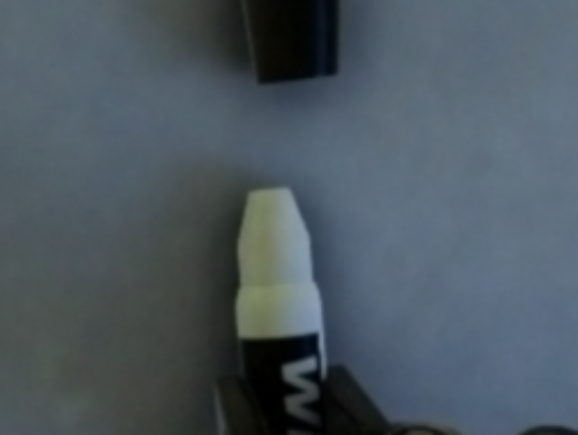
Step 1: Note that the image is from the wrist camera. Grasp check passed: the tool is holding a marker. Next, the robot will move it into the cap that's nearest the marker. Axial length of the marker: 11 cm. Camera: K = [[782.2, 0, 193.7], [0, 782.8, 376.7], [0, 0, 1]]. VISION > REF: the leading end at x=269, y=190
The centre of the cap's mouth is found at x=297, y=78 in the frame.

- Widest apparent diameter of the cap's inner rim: 80 px
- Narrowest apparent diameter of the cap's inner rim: 0 px
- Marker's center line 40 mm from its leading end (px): x=284, y=388
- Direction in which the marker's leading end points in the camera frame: [-0.09, -0.99, -0.14]
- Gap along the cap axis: 20.3 mm
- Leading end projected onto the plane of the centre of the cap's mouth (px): x=260, y=83
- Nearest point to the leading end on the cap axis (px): x=304, y=189

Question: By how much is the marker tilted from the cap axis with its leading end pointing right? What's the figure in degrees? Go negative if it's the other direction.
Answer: 0

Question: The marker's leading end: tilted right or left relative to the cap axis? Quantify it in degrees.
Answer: 0°

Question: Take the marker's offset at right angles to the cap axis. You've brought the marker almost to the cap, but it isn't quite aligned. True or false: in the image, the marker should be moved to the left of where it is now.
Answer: False

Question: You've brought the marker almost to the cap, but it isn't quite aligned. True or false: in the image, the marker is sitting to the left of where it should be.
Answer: True

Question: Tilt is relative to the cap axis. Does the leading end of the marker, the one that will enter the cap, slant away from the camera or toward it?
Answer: away

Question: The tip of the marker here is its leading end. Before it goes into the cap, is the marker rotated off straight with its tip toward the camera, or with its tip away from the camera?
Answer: It's rotated with its tip away from the camera.
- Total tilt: 12°
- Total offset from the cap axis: 7.8 mm
